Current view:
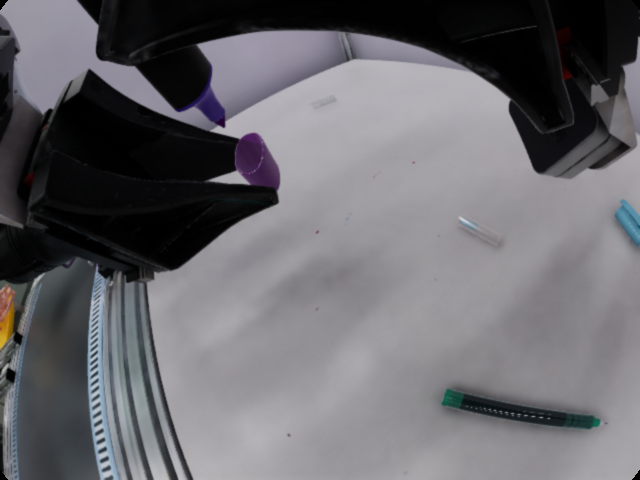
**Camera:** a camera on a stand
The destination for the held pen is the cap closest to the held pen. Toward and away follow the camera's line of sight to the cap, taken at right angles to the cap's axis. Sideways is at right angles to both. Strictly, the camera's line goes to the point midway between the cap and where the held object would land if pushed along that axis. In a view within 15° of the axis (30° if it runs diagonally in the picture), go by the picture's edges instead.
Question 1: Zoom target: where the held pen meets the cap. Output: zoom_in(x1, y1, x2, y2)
zoom_in(150, 70, 280, 200)
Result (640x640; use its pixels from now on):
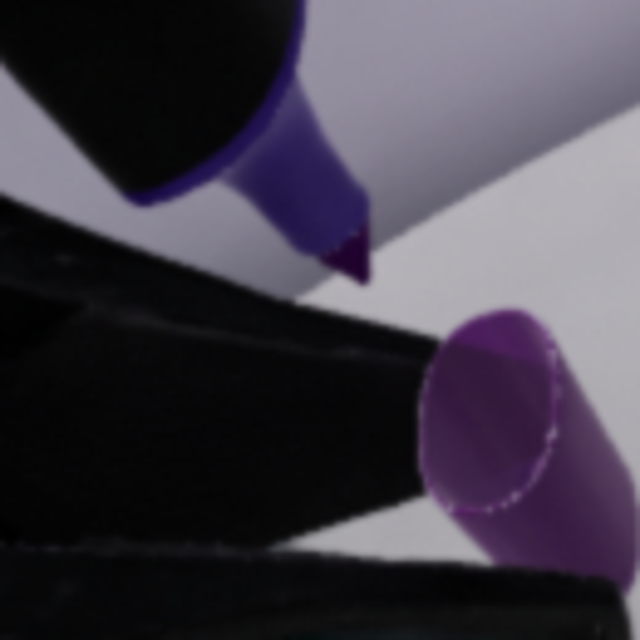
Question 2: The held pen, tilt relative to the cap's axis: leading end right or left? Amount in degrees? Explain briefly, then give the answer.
Leading end at (368, 267)
30 mm back along its center line: (182, 40)
If it were straight, that would be at (196, 34)
The difference has a component of 14.6 px left
At about 13.75 px/mm, that's 14.6 / 13.75 = 1.1 mm
Its back end leans asin(1.1 / 30) = 2° that way, so its leading end points right
=> Right, 2 degrees
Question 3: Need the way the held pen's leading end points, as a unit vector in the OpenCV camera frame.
[0.21, 0.26, 0.94]
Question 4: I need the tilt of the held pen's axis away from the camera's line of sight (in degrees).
51 degrees
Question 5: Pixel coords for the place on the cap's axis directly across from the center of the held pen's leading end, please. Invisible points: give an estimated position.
(368, 242)
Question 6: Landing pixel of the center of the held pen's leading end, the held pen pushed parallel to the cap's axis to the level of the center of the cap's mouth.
(488, 429)
